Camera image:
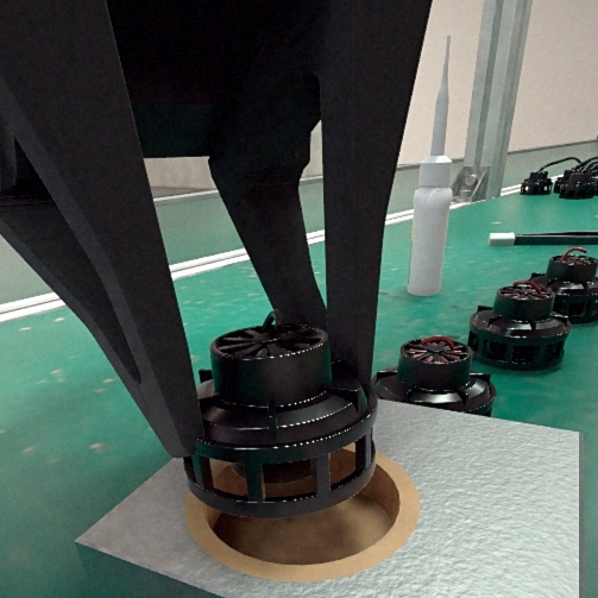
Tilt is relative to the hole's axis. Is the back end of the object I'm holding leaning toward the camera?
No.
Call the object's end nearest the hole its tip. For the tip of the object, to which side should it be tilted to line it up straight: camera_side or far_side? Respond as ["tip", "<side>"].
["tip", "far_side"]
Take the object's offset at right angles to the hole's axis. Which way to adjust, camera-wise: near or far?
Near.
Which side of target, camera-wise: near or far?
Far.
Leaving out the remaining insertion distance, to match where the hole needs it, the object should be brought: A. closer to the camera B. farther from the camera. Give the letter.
A
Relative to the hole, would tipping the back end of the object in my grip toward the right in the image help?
Yes
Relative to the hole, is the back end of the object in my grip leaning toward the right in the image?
No
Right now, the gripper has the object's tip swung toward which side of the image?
Right
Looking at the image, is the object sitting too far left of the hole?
Yes
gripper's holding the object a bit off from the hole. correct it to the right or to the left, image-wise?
to the right
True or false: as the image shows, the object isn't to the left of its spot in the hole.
False
